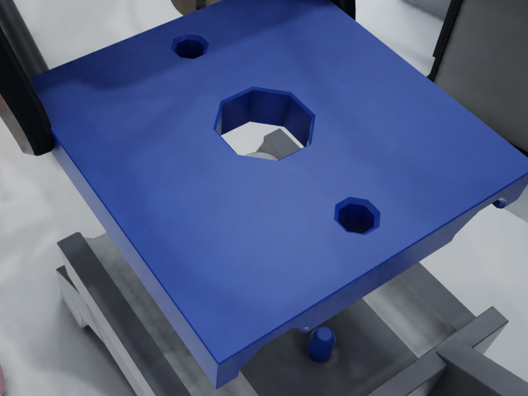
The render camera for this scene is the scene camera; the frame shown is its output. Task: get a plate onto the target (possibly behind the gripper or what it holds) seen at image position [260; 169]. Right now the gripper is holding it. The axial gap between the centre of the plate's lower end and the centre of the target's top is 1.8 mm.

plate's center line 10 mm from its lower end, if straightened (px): (262, 128)
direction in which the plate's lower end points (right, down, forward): [0.00, 0.58, 0.81]
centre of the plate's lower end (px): (260, 156)
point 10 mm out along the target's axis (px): (262, 141)
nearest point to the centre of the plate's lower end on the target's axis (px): (260, 164)

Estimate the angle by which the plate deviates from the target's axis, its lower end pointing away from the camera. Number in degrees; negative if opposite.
1

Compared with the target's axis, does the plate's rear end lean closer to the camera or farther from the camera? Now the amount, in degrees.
1° closer

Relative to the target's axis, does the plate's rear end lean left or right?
right

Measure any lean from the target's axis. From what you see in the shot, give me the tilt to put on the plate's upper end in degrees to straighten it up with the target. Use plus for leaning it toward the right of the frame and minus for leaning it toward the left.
-2°
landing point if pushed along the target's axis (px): (260, 161)

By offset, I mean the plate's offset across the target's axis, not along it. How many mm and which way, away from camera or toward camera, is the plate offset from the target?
2.7 mm away from the camera.
